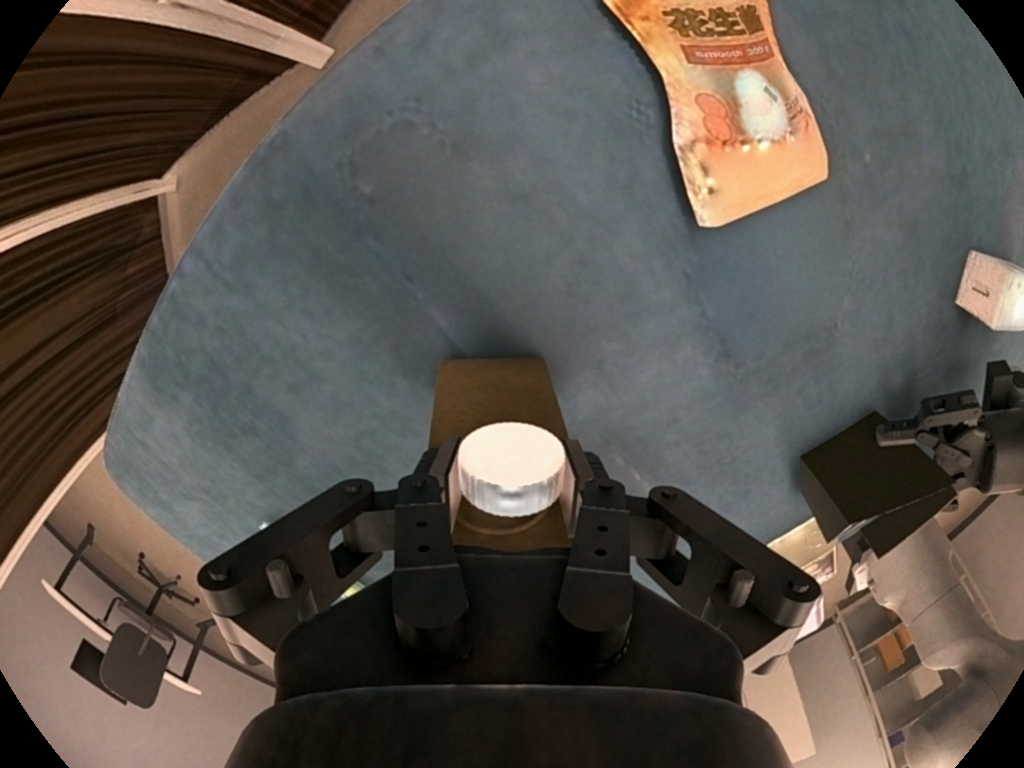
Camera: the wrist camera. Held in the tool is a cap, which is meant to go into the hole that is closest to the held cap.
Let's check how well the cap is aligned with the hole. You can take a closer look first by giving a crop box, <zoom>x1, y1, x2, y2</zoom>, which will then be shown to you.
<zoom>390, 420, 620, 650</zoom>
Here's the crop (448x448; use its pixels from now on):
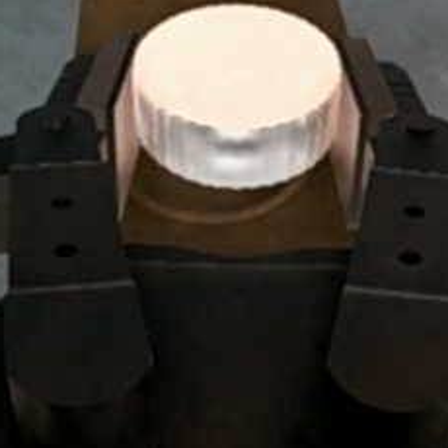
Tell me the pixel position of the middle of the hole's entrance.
(210, 138)
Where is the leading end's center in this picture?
(236, 117)
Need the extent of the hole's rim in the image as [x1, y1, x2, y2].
[116, 74, 306, 214]
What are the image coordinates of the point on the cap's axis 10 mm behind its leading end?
(237, 76)
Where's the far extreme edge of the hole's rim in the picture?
(212, 74)
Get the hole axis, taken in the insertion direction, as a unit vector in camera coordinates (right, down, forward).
[-0.02, 0.84, 0.54]
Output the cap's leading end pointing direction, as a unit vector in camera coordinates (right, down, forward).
[-0.02, 0.89, 0.46]
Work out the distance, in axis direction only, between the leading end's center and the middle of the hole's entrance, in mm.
11.9
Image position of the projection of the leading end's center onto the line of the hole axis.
(210, 99)
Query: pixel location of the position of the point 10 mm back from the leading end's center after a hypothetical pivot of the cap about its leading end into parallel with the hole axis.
(236, 79)
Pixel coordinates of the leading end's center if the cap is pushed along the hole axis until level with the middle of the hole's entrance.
(235, 156)
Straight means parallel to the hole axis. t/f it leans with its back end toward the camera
false
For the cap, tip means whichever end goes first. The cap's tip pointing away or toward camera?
toward
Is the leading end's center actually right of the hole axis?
Yes
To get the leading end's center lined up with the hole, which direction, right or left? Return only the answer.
Left
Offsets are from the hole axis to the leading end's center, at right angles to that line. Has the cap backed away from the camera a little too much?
No
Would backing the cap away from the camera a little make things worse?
No
